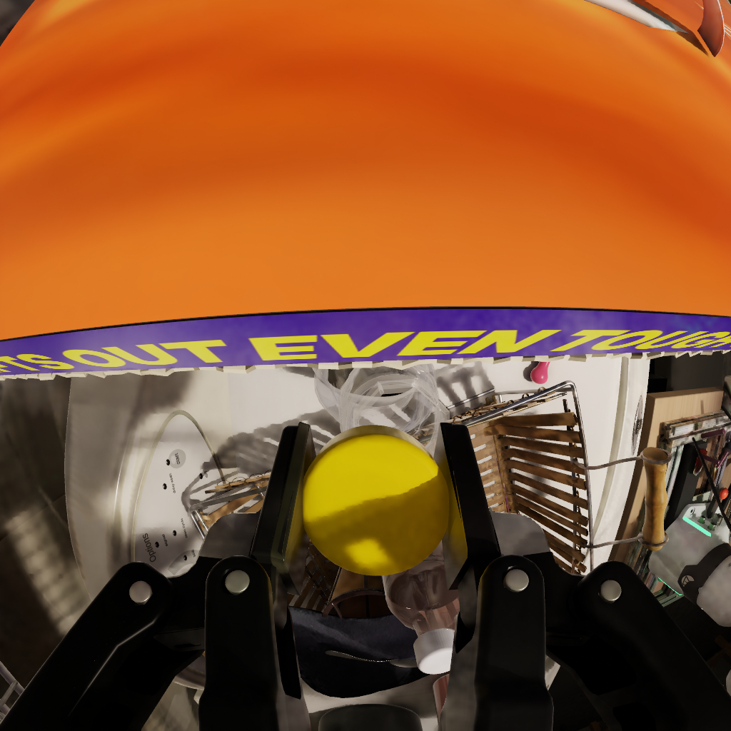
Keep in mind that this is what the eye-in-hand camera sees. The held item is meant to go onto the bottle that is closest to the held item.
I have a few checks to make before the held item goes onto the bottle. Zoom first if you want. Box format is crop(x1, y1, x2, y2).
crop(250, 350, 520, 620)
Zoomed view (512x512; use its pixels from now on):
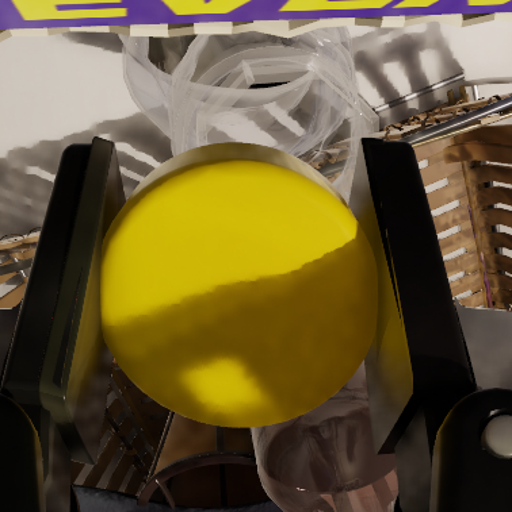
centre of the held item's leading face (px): (238, 267)
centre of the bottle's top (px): (290, 161)
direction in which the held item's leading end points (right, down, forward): [0.03, 0.07, 1.00]
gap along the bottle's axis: 14 mm
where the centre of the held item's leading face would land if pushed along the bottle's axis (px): (232, 225)
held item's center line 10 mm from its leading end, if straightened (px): (242, 303)
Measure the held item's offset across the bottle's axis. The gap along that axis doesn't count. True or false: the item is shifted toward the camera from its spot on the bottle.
False
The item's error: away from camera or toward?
Away from the camera.
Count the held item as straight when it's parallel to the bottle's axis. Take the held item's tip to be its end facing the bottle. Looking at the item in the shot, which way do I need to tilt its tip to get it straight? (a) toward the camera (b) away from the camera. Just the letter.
a
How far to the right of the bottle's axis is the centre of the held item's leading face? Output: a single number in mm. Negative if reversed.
-11
